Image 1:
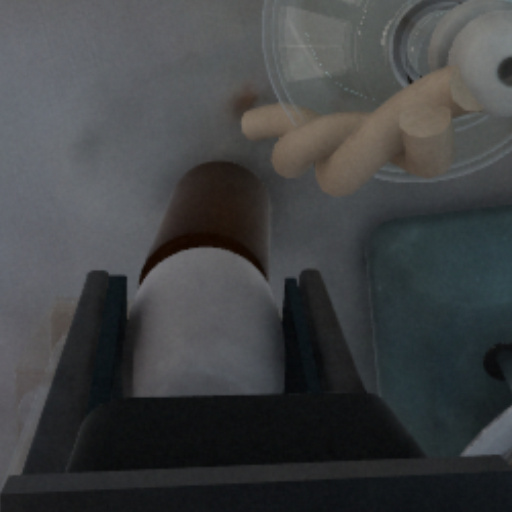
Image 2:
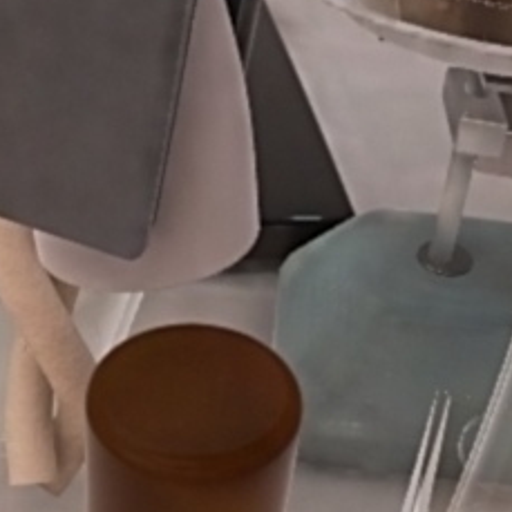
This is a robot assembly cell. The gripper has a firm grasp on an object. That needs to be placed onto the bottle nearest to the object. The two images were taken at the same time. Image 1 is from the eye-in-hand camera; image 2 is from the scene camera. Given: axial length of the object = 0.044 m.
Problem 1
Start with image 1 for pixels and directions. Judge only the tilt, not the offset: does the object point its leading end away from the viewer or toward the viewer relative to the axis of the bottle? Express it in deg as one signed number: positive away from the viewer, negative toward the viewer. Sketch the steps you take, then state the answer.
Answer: If it were straight, the object would be seen about 30° from end-on
It's seen about 21° from end-on
Its back end leans 30 - 21 = 9° toward the viewer, so its leading end points away from the viewer
So: 9
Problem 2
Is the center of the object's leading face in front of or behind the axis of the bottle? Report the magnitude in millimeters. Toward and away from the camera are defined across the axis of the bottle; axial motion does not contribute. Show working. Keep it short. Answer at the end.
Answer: Image 1: leading end at (204, 315), bottle at (203, 298)
Image 2: leading end at (148, 236), bottle at (195, 383)
Let g be the gap along the axis, d the offset away from image 1's camera, and s the offset to the right in image 1
s ≈ 0.8 mm
In image 1 it looks 3.4 mm out along the axis: 0.49 g + 0.87 d = 3.4
In image 2 it looks 18.9 mm out along the axis: 0.74 g - 0.24 d + 0.63 s = 18.9
Solving: g = 22.1 mm, d = -8.5 mm
So: In front, 8.5 mm
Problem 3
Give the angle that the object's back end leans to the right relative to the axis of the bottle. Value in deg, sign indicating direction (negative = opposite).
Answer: 3
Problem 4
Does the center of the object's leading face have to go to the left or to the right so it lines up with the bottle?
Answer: Left
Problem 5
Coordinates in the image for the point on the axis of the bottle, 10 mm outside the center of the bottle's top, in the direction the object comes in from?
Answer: (200, 320)
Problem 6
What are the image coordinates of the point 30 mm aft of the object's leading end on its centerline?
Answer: (204, 380)
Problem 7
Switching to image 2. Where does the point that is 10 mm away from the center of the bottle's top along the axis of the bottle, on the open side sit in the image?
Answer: (199, 329)
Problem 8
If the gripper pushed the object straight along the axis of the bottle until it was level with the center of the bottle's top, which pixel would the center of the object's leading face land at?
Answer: (144, 362)
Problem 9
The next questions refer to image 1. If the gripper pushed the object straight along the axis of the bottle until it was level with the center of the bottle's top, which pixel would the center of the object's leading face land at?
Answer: (212, 267)
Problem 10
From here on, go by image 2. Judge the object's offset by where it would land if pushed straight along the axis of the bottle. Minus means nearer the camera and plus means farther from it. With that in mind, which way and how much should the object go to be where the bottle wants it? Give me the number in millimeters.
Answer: -4.0 mm
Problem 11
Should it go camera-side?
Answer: Yes.
